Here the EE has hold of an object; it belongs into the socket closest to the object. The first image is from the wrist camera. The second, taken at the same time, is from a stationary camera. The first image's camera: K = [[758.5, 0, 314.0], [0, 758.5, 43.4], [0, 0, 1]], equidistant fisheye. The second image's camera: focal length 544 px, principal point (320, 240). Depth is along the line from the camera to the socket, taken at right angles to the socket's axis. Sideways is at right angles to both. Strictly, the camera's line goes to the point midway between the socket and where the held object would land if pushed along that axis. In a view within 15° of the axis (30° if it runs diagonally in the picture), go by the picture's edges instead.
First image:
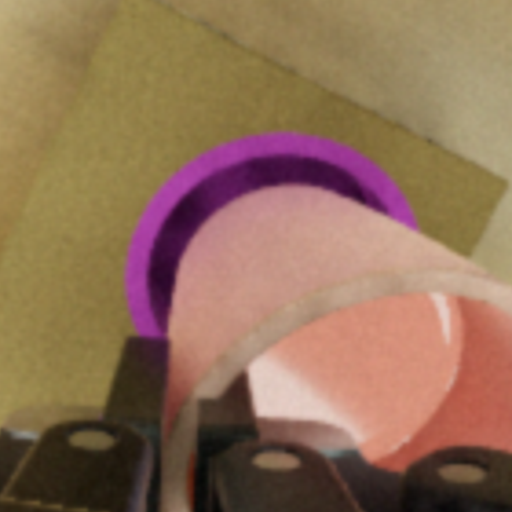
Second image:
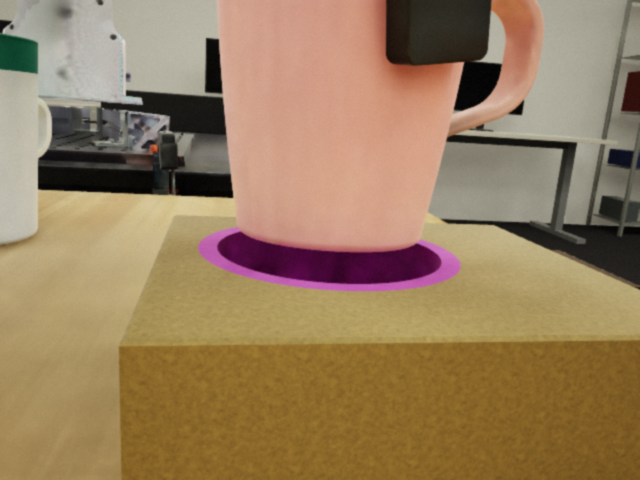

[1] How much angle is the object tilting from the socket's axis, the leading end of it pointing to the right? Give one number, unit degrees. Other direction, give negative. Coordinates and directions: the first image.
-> -2
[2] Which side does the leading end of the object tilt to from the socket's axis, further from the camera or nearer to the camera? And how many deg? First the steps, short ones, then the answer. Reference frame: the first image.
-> If it were straight, the object would be seen about 25° from end-on
It's seen about 28° from end-on
Its back end leans 28 - 25 = 3° further from the camera, so its leading end points nearer to the camera
Final answer: 3 degrees nearer
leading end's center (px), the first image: (283, 285)
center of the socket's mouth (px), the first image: (278, 280)
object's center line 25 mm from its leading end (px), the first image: (313, 338)
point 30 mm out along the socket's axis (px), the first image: (306, 340)
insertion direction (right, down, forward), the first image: [-0.22, -0.08, 0.97]
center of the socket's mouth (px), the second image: (329, 249)
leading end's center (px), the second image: (328, 235)
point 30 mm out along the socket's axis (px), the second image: (337, 133)
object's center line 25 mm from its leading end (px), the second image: (335, 138)
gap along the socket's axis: 3.7 mm
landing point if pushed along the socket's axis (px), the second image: (327, 249)
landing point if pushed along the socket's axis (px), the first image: (280, 279)
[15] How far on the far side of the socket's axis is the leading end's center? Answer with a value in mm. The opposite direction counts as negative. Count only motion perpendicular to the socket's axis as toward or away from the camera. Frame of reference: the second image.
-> +0.1
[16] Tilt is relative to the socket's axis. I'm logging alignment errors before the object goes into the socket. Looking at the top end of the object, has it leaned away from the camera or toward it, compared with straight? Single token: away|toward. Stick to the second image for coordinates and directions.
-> away
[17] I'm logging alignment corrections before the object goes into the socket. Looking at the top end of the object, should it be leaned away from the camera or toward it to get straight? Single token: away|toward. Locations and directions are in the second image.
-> toward
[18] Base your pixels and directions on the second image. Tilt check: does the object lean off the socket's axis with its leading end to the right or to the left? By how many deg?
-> 0 degrees
